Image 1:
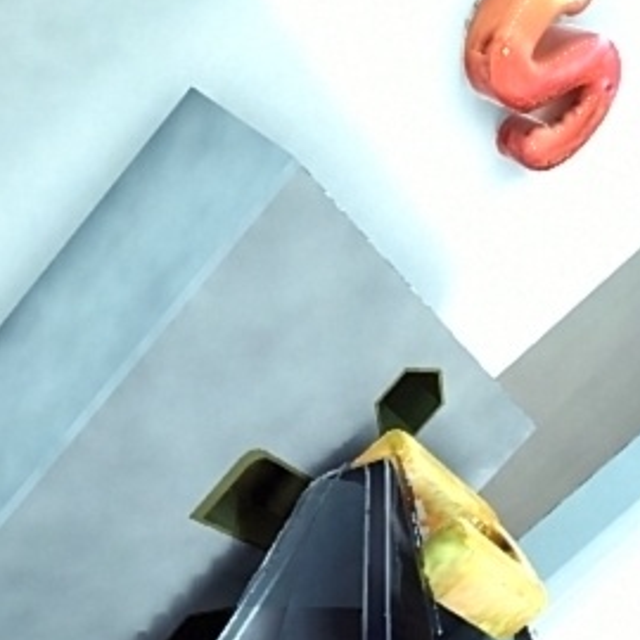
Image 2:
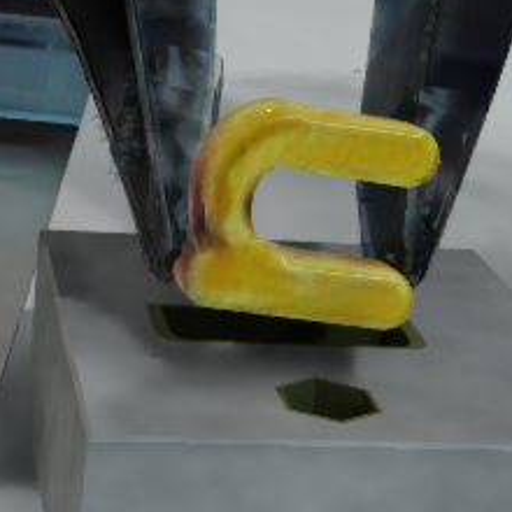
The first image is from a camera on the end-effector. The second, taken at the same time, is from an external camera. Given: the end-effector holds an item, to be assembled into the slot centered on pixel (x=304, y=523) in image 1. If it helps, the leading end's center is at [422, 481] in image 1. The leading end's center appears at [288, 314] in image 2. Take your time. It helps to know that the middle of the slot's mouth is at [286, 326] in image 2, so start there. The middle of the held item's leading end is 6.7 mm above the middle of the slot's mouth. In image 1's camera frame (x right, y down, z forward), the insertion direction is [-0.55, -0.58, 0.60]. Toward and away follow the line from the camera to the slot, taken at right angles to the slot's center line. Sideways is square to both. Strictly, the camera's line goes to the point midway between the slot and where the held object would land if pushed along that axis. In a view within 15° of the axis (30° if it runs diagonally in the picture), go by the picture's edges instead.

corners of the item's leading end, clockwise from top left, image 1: [345, 458], [391, 416], [486, 500], [446, 533]
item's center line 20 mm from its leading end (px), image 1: [500, 598]
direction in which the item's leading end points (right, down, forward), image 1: [-0.41, -0.64, 0.65]
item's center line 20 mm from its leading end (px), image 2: [324, 120]
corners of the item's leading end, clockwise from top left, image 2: [172, 292], [387, 321], [405, 337], [182, 307]
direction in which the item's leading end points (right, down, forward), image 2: [-0.17, 0.96, 0.22]
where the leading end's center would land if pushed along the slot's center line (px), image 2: [280, 374]
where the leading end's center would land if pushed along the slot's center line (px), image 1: [393, 451]

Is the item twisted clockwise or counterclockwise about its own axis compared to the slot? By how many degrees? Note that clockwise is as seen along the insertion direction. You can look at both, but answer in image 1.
clockwise, 1 deg

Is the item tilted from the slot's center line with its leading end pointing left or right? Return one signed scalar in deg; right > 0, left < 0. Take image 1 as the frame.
8

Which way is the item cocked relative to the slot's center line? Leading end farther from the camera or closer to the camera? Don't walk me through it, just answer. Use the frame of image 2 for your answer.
closer

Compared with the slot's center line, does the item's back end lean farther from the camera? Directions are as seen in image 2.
yes
